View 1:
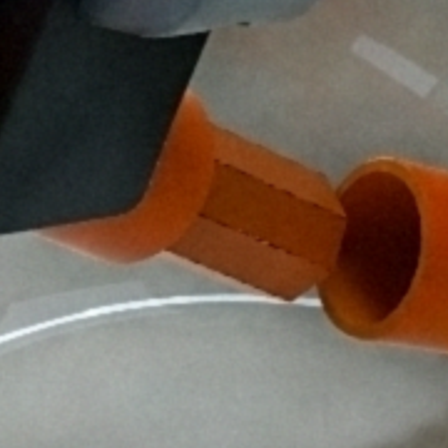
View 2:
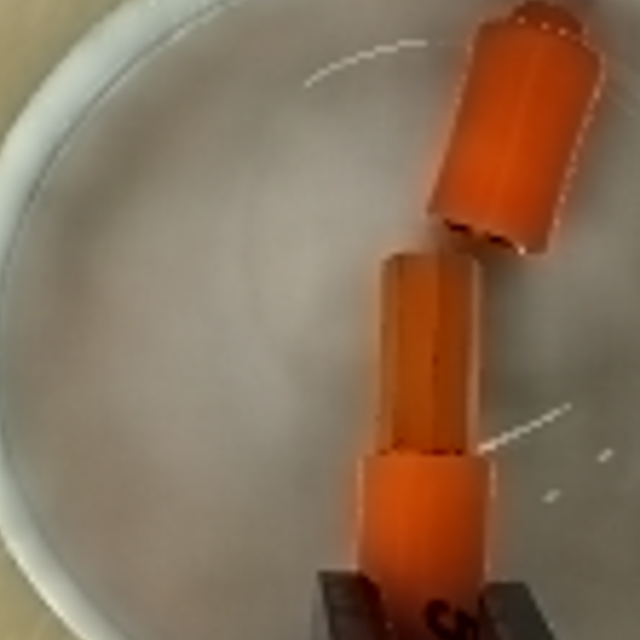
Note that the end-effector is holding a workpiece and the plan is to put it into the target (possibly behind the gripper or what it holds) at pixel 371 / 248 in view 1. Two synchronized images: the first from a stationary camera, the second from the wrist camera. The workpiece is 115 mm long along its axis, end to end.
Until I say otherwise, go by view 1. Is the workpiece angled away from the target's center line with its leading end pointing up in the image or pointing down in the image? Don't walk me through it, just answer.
Down
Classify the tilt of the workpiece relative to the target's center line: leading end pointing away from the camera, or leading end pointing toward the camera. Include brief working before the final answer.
If it were straight, the workpiece would be seen about 53° from end-on
It's seen about 35° from end-on
Its back end leans 53 - 35 = 18° toward the camera, so its leading end points away from the camera
So: Away
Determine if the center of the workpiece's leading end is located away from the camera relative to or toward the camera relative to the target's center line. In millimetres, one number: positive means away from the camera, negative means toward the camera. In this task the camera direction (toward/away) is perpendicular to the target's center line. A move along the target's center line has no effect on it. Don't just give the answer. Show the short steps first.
View 1: leading end at (286, 234), target at (371, 248)
View 2: leading end at (432, 262), target at (485, 236)
Let g be the gap along the axis, d the offset away from view 1's camera, and s the offset downward in view 1
s ≈ 0.2 mm
In view 1 it looks 8.2 mm out along the axis: 0.79 g + 0.62 d = 8.2
In view 2 it looks -5.8 mm across the axis (right is positive): -0.96 d + 0.28 s = -5.8
Solving: g = 5.6 mm, d = 6.1 mm
So: 6.1
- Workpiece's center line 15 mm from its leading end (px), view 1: (202, 198)
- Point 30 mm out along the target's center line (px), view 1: (118, 201)
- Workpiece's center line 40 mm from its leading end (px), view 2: (422, 557)
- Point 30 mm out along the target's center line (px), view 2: (418, 446)
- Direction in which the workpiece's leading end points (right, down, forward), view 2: [0.06, -1.00, 0.06]
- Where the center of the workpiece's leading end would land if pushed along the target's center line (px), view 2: (444, 224)
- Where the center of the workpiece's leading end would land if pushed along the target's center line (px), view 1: (332, 242)
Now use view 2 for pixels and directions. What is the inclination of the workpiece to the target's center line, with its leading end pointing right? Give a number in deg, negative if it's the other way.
-15
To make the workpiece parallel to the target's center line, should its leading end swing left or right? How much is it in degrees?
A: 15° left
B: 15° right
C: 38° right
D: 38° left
B
